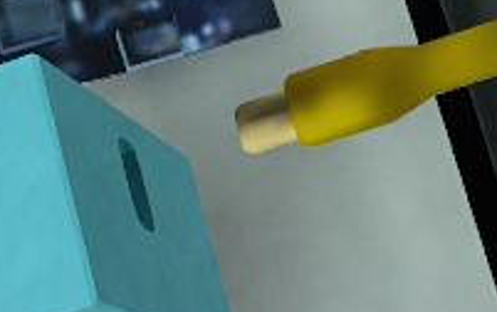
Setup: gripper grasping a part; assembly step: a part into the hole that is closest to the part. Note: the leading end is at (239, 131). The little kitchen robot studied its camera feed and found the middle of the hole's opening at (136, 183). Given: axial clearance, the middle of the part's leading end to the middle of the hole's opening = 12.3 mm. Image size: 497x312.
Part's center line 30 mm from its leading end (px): (474, 54)
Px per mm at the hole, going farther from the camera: 2.2
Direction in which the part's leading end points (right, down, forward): [-0.93, 0.30, 0.22]
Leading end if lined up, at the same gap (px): (231, 150)
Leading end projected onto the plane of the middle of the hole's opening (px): (147, 163)

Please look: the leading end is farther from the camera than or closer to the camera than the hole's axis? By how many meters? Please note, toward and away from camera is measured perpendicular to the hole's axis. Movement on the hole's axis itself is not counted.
Farther, 0.0081 m

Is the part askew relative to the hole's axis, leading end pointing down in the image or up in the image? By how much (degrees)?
Up, 1°

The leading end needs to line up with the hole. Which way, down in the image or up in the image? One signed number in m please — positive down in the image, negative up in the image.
0.0019

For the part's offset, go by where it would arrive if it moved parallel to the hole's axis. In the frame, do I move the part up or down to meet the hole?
down
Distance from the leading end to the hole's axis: 0.0084 m
